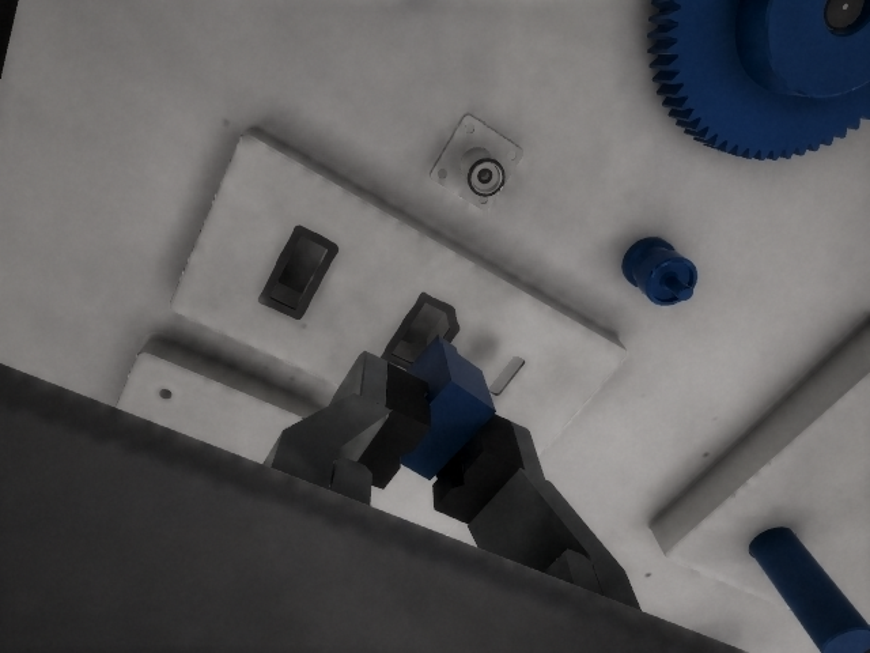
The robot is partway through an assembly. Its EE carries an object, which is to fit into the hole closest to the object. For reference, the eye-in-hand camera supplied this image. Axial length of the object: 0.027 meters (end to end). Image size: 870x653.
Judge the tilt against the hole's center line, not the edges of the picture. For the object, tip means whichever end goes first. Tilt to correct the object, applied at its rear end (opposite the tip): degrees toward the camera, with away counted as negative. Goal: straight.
-3.4°
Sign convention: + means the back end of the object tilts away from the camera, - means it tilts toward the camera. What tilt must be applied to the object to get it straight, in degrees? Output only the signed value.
+3.4
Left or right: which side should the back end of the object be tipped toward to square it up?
Left
